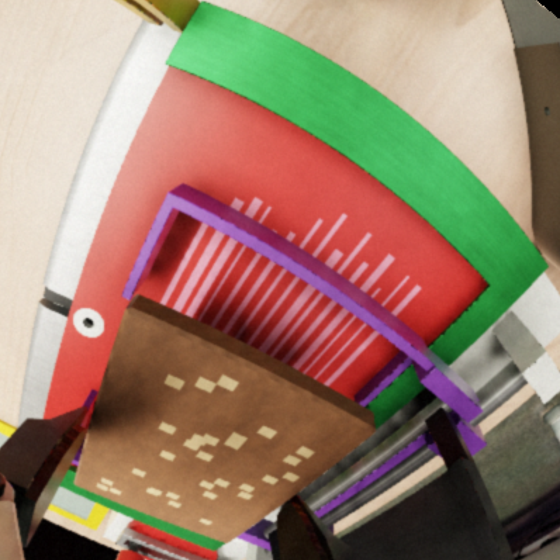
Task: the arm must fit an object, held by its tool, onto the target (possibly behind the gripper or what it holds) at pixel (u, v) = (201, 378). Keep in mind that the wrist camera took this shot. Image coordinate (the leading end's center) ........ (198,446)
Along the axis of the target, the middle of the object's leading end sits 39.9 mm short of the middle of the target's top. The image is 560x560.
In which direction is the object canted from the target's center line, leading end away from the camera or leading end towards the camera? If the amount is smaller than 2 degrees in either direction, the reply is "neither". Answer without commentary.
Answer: towards
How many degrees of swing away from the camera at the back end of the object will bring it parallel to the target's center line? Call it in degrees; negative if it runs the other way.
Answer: -3
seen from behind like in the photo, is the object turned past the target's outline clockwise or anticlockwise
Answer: anticlockwise
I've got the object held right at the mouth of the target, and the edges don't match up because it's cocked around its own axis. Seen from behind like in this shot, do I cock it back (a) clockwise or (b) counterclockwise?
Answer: a
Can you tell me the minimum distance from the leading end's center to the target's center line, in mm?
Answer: 6.1 mm
